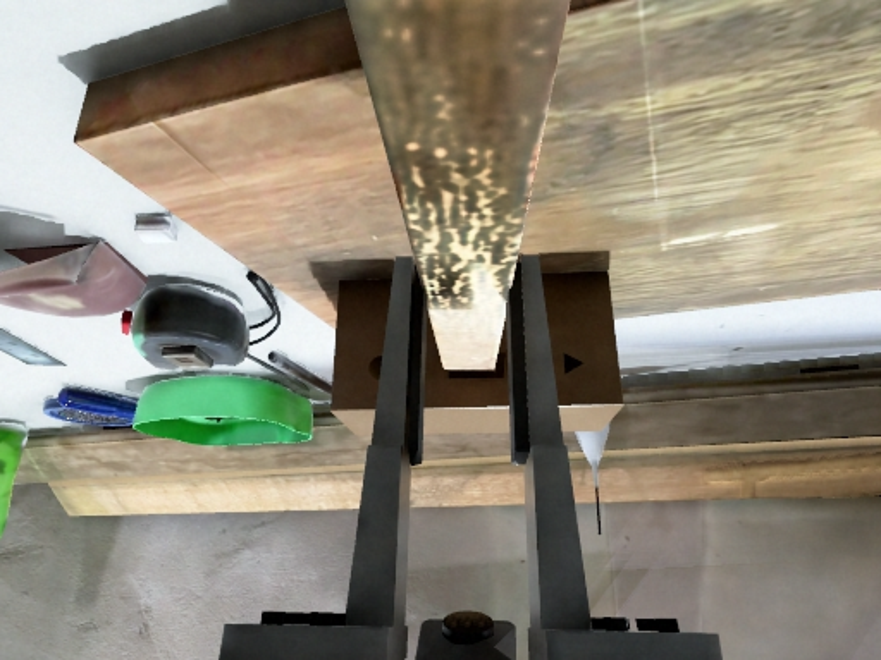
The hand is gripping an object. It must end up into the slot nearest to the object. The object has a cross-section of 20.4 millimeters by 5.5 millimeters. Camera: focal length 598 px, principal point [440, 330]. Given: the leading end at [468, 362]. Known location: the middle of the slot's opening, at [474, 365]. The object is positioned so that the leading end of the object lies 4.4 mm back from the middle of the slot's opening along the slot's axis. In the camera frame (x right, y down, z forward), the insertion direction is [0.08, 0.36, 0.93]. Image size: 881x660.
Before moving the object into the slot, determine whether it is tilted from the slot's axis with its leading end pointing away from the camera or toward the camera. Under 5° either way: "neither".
away
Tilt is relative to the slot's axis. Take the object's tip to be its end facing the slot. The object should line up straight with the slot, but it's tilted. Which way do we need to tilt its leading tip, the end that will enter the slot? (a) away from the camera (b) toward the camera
b
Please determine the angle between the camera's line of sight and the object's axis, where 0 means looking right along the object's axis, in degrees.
11°
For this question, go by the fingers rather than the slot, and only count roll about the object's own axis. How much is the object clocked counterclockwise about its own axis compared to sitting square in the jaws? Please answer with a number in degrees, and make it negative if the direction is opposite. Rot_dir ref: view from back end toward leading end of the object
0
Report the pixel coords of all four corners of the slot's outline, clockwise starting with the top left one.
[443, 354], [505, 352], [506, 377], [443, 378]
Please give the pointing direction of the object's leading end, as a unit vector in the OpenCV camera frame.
[0.05, 0.24, 0.97]
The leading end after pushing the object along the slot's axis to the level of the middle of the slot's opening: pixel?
[469, 366]
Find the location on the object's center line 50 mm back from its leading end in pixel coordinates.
[468, 334]
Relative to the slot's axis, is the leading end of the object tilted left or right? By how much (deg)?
left, 1°
